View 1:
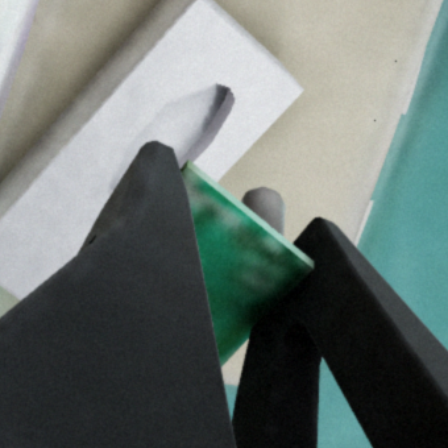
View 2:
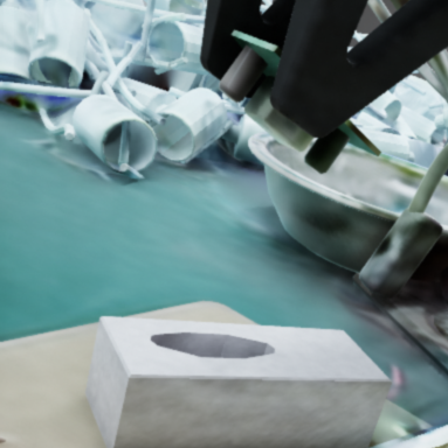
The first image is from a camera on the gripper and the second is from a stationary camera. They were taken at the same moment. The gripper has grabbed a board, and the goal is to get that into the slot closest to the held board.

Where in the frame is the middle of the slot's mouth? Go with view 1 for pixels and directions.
x=168, y=145
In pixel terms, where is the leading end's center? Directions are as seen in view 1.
x=193, y=233
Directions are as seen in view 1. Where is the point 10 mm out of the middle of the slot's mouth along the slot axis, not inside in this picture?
x=174, y=163
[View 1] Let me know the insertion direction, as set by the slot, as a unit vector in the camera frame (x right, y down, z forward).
[-0.11, -0.41, 0.91]
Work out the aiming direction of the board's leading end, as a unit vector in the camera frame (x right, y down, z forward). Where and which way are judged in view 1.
[0.08, -0.76, 0.65]
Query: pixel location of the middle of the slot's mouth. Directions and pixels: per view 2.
x=215, y=345
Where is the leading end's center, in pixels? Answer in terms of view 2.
x=272, y=135
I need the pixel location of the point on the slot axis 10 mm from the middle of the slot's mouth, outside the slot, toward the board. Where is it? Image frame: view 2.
x=225, y=308
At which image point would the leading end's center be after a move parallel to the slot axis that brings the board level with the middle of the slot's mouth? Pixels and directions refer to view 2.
x=214, y=356
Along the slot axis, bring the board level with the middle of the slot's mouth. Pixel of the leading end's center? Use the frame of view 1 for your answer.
x=154, y=117
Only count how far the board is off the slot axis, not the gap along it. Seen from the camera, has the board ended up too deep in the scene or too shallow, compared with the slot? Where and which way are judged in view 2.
Too shallow
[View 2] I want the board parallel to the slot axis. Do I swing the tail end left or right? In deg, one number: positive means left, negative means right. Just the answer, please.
19
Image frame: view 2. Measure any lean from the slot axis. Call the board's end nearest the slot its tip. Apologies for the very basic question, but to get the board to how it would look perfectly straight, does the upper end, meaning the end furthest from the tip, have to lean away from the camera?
No
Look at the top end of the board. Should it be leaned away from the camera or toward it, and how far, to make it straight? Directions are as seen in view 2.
Toward the camera, 20 degrees
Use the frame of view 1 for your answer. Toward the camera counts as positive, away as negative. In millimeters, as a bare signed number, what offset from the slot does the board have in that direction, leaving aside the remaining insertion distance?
6
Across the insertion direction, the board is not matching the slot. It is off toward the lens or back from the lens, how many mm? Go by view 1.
Toward the lens, 6 mm.
